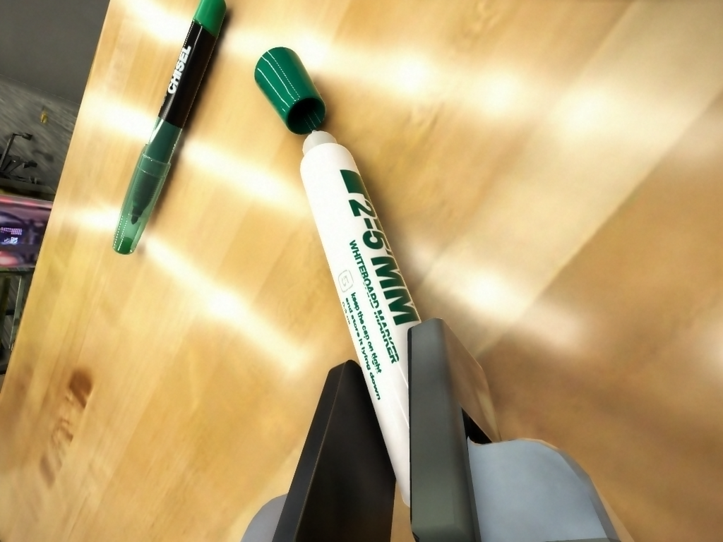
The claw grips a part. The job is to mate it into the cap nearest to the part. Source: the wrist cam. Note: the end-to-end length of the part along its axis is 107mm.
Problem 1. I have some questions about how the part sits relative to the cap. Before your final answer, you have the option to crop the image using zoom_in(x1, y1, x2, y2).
zoom_in(240, 70, 400, 230)
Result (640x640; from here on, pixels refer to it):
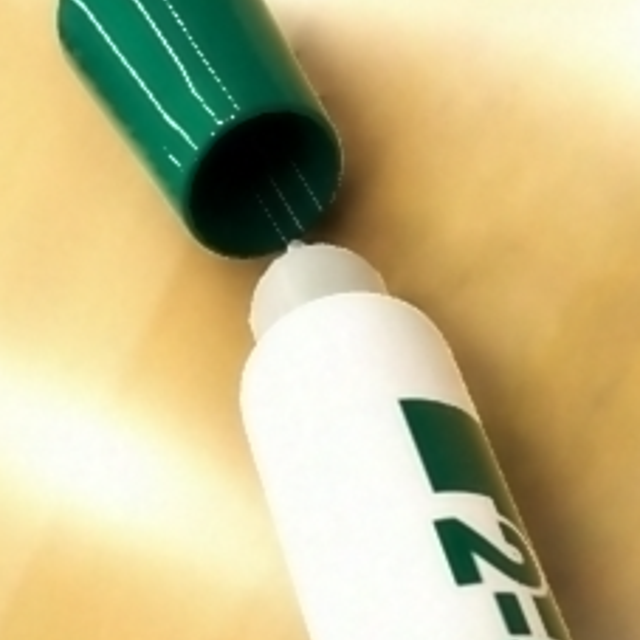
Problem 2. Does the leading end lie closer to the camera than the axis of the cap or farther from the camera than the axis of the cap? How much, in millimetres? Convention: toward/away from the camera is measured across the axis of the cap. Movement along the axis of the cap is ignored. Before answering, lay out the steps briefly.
Leading end at (295, 244), cap at (264, 187)
Gap along the axis ≈ 4.1 mm
Pushed straight in, it lands at (274, 211)
Its miss has a component of 25.1 px farther from the camera
Scale that way ≈ 8.97 px/mm
Offset = 25.1 / 8.97 = 2.8 mm
Final answer: Farther, 2.8 mm
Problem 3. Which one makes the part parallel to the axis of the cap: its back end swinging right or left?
Right
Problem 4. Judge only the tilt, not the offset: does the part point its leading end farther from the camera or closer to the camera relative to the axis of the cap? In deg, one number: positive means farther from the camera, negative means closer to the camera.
9
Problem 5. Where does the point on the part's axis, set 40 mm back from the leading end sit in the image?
(432, 620)
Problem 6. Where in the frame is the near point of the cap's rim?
(228, 129)
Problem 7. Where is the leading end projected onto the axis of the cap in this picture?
(286, 220)
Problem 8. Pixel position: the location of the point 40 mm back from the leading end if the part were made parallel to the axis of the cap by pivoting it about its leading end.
(527, 610)
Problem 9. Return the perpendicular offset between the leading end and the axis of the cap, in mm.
2.8 mm
